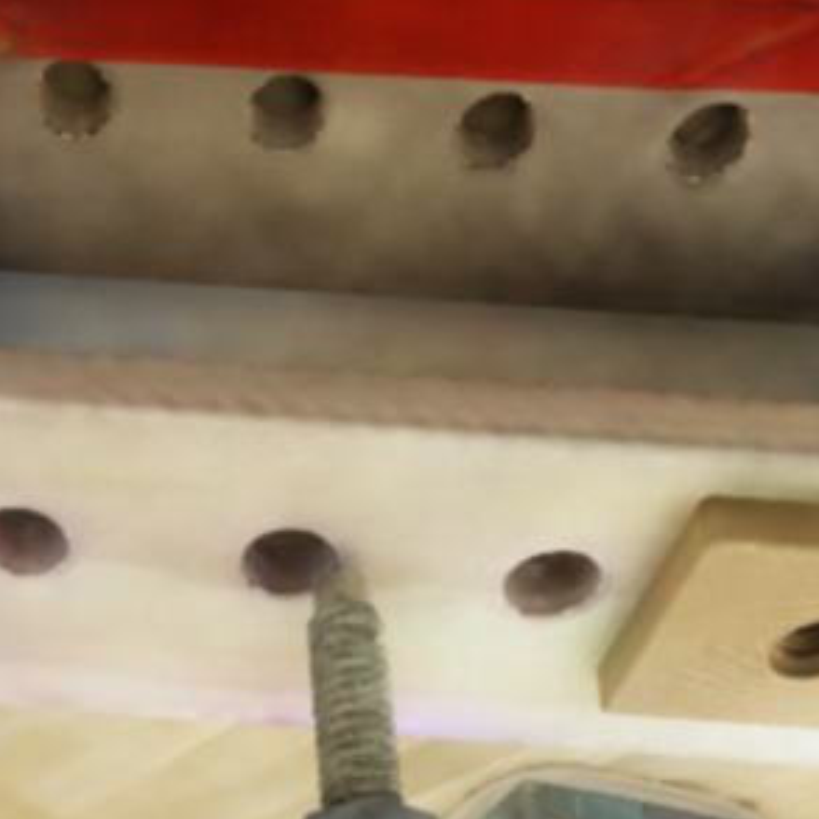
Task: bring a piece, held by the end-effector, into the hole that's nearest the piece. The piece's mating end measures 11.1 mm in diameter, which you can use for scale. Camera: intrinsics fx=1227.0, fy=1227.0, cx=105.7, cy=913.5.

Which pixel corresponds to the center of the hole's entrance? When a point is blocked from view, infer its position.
(287, 563)
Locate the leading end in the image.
(341, 585)
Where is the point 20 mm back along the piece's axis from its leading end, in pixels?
(351, 697)
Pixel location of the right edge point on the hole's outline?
(335, 561)
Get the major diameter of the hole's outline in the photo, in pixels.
94
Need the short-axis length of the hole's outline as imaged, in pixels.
64
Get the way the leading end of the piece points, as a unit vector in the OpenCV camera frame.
[0.00, -0.92, 0.40]
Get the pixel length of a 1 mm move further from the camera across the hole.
4.6
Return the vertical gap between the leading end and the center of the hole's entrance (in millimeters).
2.8
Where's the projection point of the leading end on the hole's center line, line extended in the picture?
(287, 578)
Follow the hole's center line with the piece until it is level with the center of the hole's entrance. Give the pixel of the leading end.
(341, 571)
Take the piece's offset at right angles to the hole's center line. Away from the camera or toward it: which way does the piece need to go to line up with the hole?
toward
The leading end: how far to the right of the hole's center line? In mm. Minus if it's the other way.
8.0
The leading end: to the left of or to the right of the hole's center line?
Right
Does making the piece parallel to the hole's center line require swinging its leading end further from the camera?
Yes
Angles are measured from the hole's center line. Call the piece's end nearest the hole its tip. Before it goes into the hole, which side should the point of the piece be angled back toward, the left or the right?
It should be angled back toward the right.
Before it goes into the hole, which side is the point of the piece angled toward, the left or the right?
It's angled toward the left.
